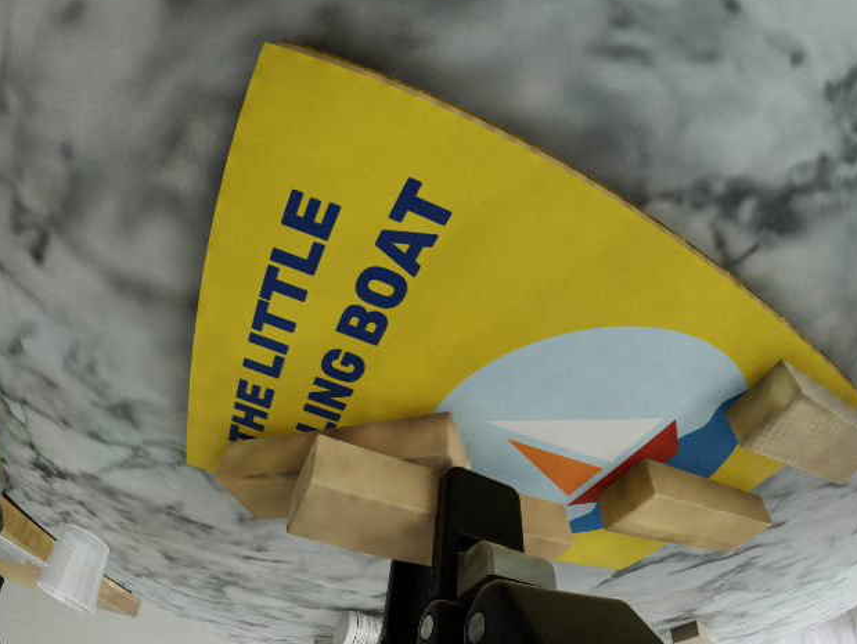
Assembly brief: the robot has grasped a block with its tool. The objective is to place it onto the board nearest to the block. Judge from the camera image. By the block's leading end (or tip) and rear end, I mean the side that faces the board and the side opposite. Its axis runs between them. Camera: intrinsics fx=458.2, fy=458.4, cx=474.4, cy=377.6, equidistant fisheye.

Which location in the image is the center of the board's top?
[520, 456]
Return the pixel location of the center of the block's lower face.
[434, 499]
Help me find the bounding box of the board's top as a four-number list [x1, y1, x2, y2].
[186, 140, 803, 568]
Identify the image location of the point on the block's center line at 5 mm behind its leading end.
[435, 514]
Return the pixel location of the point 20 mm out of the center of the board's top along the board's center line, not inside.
[525, 513]
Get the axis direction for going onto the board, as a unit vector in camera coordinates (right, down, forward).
[-0.01, -0.68, 0.73]
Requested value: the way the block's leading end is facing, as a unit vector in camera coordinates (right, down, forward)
[-0.11, -0.63, 0.77]
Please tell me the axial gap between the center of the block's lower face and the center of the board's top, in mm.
16 mm
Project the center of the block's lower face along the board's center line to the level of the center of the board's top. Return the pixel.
[436, 455]
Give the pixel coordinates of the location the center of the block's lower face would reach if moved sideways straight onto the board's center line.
[524, 500]
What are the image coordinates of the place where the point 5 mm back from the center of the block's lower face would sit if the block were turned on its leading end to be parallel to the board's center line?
[433, 515]
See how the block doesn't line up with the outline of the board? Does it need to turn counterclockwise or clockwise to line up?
counterclockwise
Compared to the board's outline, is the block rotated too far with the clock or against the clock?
with
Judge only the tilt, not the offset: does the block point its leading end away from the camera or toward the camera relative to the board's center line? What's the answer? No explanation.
Away
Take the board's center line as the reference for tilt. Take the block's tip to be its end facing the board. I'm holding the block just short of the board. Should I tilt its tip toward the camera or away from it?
Toward the camera.
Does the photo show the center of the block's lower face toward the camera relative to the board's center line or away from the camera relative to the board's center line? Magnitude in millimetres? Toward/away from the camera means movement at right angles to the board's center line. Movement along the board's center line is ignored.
Toward, 1 mm
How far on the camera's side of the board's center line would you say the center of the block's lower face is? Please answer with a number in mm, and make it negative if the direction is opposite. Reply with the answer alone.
1
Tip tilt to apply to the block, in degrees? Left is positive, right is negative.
-5.8°
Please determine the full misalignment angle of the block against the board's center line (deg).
7.1°
